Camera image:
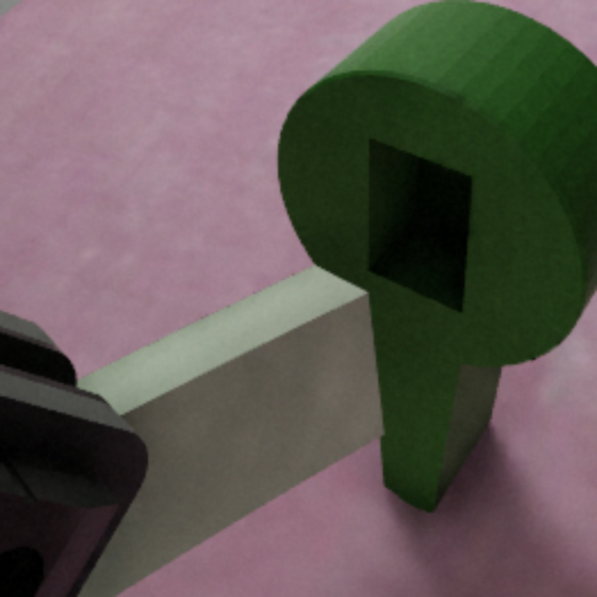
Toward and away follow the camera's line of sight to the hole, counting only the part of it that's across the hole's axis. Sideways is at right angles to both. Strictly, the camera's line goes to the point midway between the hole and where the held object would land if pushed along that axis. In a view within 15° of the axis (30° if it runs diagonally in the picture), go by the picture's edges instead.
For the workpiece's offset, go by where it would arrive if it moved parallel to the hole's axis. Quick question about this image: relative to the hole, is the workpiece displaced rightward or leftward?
It's displaced rightward.
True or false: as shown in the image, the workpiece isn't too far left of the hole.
True
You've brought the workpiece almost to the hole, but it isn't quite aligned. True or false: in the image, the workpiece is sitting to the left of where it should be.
False
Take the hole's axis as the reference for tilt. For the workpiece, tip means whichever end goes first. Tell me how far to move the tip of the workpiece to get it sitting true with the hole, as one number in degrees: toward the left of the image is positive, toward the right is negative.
17°
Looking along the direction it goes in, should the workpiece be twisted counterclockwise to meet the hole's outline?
No.
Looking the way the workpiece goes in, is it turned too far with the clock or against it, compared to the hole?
Against it
